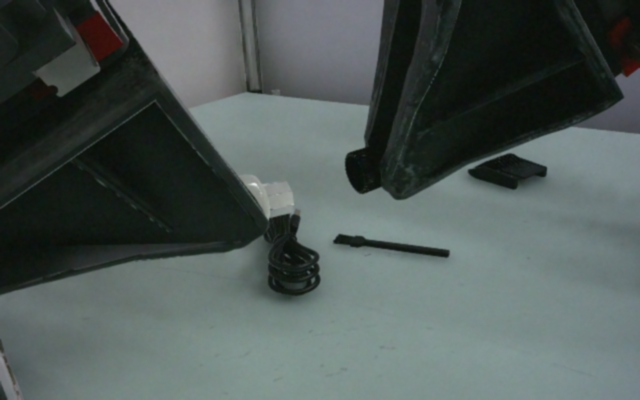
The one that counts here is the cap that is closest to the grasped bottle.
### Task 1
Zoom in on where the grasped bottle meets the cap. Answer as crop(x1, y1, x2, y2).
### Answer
crop(250, 120, 400, 270)
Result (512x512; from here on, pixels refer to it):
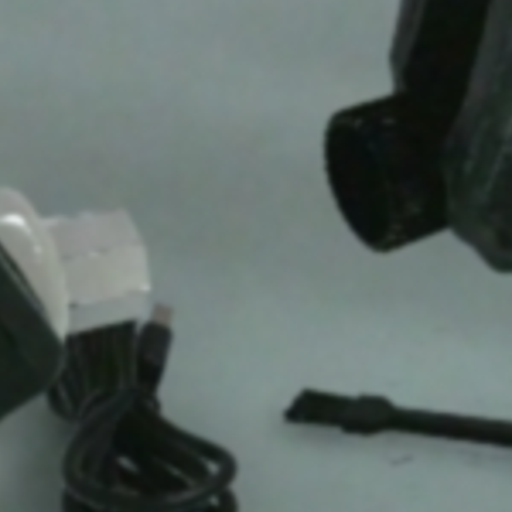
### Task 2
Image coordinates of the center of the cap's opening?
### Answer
(357, 183)
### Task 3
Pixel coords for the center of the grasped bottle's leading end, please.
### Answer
(122, 262)
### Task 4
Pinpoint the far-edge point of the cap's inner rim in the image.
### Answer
(333, 192)
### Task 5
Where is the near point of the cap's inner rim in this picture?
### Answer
(383, 175)
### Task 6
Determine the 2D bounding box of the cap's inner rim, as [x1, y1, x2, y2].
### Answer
[326, 123, 390, 243]
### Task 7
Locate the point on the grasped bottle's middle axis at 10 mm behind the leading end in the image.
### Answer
(32, 280)
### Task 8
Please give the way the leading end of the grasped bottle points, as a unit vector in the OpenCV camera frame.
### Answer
[0.86, -0.19, 0.47]
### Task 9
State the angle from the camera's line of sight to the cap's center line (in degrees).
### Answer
66°
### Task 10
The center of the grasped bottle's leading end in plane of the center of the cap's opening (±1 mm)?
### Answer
No
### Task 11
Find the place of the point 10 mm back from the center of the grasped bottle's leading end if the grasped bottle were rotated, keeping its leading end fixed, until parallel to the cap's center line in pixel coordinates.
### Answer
(31, 293)
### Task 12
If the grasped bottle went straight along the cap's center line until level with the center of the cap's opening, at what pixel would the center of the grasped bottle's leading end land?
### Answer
(358, 180)
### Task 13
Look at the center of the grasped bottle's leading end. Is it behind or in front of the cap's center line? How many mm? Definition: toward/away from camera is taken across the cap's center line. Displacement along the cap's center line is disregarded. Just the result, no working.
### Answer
In front, 0.4 mm
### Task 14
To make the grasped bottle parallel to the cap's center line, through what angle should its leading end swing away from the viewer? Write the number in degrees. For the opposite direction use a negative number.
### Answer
-8
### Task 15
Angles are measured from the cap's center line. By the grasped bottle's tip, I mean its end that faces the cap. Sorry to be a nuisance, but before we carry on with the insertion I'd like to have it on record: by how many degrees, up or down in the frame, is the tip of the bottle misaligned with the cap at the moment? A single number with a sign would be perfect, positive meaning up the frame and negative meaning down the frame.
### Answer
-6°
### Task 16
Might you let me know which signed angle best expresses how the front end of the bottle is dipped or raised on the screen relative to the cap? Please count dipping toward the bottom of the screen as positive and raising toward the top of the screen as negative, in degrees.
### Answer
+6°
